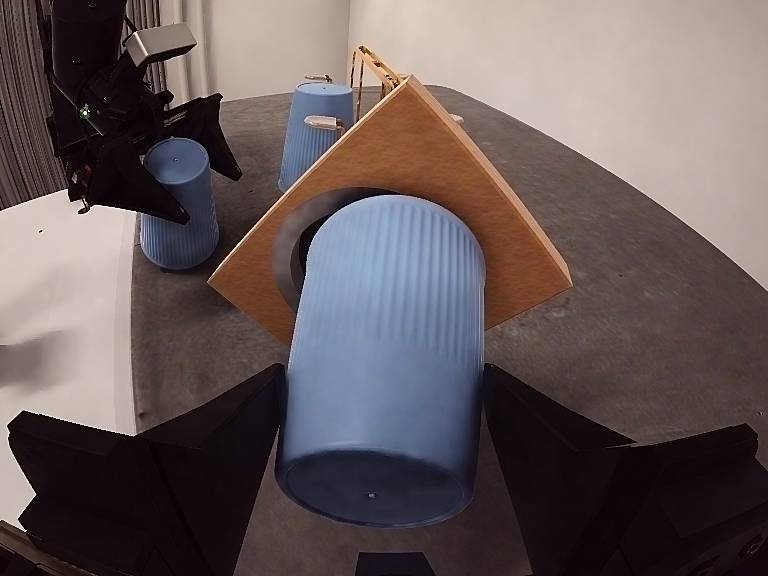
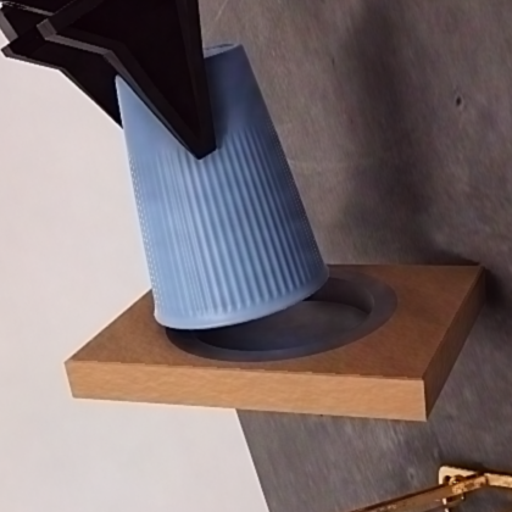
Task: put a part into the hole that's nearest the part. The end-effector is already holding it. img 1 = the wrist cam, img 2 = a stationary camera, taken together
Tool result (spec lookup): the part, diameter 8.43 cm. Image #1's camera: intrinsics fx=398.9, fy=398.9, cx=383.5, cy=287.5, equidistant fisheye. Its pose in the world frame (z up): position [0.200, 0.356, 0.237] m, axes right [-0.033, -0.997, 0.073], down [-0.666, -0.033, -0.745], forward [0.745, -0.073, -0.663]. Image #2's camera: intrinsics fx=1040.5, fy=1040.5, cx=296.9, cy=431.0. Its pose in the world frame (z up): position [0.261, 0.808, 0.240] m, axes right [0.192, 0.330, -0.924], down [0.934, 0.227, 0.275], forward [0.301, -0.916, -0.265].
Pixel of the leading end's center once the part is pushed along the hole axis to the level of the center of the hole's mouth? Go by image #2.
(244, 309)

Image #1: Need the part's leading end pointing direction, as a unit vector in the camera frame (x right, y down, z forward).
[0.08, -0.59, 0.80]

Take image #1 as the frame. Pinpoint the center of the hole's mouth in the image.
(371, 284)

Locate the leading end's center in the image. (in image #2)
(241, 293)

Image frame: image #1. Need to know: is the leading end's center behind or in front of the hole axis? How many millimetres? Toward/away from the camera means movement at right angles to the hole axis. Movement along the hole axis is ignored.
In front, 15 mm

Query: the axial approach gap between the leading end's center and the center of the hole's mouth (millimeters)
8 mm

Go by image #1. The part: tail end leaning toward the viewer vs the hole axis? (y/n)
Yes

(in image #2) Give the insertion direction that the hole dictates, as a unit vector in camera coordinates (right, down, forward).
[0.12, 0.87, 0.48]

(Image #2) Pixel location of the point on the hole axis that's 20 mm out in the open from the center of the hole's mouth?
(275, 270)

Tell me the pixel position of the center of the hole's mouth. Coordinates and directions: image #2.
(280, 310)

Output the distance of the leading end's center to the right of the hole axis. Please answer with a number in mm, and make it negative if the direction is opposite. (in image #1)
10

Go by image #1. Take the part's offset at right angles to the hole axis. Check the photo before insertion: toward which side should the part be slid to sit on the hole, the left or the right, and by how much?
The left, 10 mm

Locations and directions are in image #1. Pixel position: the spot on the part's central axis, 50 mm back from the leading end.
(387, 354)

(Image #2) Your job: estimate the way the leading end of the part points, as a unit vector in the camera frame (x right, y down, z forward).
[0.23, 0.87, 0.43]

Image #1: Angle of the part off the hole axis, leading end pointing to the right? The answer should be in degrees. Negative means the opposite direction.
-4

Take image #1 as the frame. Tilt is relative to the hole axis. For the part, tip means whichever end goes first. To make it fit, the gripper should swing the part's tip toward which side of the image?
Right

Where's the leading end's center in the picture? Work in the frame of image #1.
(395, 277)

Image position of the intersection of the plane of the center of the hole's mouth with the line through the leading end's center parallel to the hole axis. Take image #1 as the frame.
(397, 266)

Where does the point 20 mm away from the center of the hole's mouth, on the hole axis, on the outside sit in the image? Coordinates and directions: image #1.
(362, 311)

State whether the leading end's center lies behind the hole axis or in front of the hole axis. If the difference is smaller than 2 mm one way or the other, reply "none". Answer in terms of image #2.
Behind

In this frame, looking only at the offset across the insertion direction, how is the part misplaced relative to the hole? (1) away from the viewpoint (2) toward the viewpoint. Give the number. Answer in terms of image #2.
1
